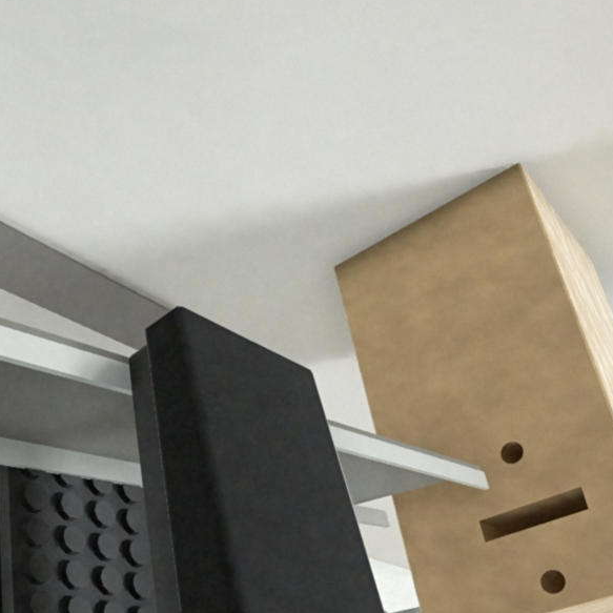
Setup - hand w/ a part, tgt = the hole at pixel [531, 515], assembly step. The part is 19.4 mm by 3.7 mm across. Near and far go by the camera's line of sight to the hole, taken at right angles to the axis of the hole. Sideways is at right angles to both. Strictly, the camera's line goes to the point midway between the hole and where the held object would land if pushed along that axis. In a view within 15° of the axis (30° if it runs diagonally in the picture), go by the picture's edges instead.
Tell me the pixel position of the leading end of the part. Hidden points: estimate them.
x=432, y=498
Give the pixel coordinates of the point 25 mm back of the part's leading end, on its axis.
x=350, y=479
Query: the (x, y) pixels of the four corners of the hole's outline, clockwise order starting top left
x=479, y=521, x=581, y=486, x=588, y=509, x=485, y=542
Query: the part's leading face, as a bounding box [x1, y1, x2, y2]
[383, 469, 486, 527]
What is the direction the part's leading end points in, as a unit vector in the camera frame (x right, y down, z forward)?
[0.68, 0.13, 0.72]
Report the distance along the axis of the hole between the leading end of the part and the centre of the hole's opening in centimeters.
3.2 cm
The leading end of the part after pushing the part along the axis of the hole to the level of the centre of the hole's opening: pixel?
x=501, y=528
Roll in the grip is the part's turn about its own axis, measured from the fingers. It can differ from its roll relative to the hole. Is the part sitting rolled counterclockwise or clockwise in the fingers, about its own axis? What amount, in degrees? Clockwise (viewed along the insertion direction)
1° clockwise
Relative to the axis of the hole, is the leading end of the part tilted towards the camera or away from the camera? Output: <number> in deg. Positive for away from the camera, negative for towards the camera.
-1
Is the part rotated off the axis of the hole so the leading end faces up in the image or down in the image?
Up
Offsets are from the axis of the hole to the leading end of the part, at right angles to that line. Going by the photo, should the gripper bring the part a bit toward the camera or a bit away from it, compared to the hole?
A bit toward the camera, 4 mm.
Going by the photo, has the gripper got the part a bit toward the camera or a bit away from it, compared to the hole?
A bit away from the camera, 4 mm.
